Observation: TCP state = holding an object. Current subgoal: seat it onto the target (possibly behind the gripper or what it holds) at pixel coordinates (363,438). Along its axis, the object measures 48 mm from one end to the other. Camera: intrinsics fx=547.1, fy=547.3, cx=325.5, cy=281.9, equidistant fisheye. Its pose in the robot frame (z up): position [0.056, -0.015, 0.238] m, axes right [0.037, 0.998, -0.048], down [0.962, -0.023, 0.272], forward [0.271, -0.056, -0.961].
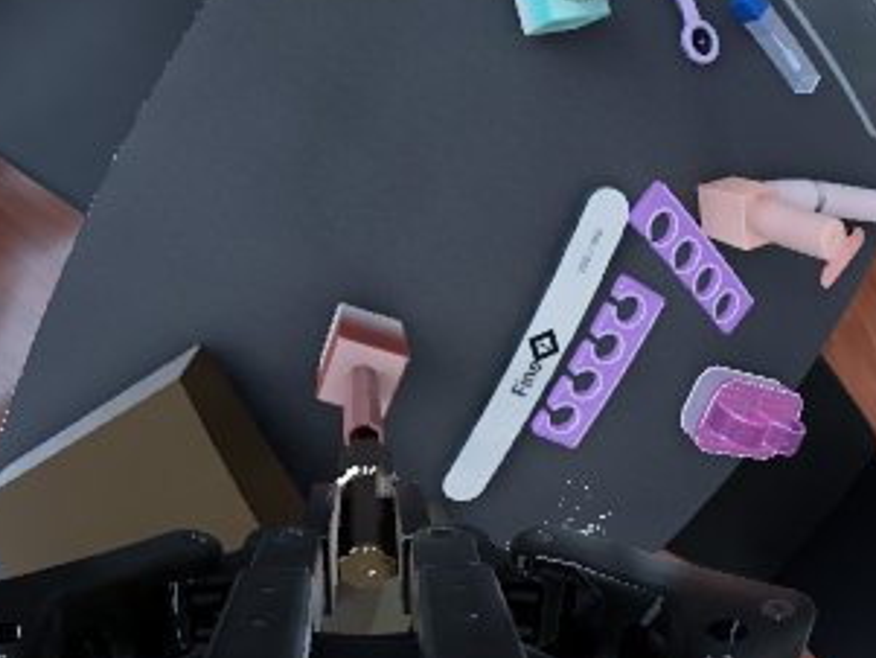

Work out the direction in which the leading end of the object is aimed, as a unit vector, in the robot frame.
[-0.02, 0.00, -1.00]

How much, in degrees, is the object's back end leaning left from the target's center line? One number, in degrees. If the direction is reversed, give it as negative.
0.1

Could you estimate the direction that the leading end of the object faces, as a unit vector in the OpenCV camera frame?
[0.05, -0.29, 0.96]

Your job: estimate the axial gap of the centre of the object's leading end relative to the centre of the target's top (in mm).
8 mm

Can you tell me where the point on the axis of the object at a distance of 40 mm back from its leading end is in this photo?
(367, 548)

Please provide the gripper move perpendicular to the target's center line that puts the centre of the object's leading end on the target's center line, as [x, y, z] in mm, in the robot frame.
[-2.8, -0.6, 0.0]

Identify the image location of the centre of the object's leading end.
(365, 459)

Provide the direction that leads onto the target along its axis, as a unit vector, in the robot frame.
[0.00, 0.00, -1.00]

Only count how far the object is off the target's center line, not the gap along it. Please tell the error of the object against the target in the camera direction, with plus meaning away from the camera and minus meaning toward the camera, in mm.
+3 mm

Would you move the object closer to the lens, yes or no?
Yes

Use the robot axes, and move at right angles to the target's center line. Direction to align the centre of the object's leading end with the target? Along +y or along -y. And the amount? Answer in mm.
-y, 1 mm
